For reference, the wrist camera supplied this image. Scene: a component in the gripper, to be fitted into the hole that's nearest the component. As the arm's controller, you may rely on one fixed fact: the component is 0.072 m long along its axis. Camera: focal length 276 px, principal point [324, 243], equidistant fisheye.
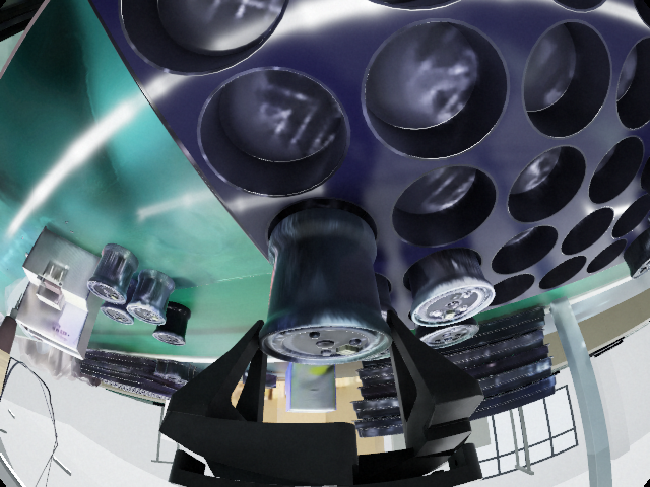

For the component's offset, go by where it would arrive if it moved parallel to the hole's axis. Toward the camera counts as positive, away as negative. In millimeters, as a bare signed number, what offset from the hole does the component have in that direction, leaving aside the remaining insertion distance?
-3.3
